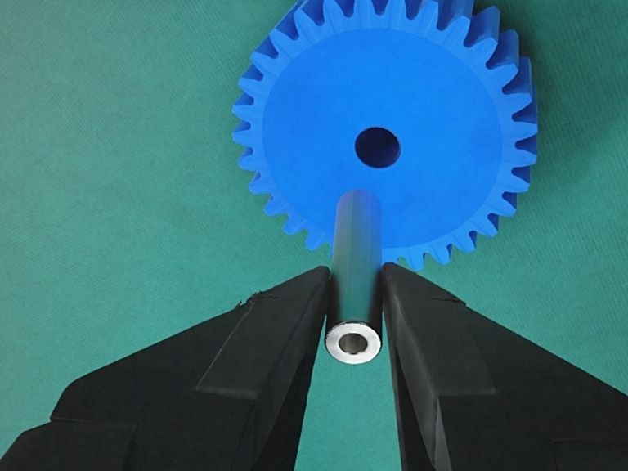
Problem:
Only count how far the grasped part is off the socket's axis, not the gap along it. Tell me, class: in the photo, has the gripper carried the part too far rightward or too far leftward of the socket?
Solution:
It has carried it too far rightward.
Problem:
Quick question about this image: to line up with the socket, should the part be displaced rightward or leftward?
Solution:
It should be displaced leftward.
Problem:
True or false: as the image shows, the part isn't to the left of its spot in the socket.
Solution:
True
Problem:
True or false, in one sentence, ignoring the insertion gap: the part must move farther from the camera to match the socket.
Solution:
True, it must move farther from the camera.
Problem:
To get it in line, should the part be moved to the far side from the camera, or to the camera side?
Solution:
To the far side from the camera, 3.5 mm.
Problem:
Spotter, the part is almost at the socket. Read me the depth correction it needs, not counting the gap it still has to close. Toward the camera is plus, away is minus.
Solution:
-3.5 mm
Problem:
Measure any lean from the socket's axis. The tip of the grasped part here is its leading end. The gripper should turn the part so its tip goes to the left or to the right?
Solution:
So the tip goes to the right.
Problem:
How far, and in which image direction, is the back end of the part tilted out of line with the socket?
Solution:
9° to the right
